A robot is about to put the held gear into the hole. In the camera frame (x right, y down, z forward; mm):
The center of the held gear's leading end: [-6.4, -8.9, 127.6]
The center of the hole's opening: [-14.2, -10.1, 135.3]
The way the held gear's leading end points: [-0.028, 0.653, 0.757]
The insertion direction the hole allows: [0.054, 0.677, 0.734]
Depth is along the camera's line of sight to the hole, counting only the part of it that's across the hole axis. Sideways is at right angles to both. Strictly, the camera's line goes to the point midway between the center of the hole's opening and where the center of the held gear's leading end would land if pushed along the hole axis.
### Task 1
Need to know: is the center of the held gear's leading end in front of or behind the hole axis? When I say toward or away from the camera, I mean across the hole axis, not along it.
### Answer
in front
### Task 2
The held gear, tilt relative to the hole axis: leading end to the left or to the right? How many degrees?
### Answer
4.4 deg left
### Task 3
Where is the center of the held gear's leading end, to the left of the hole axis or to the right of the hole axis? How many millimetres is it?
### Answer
7.0 mm right
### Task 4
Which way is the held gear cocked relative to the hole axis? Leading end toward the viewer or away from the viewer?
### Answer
away
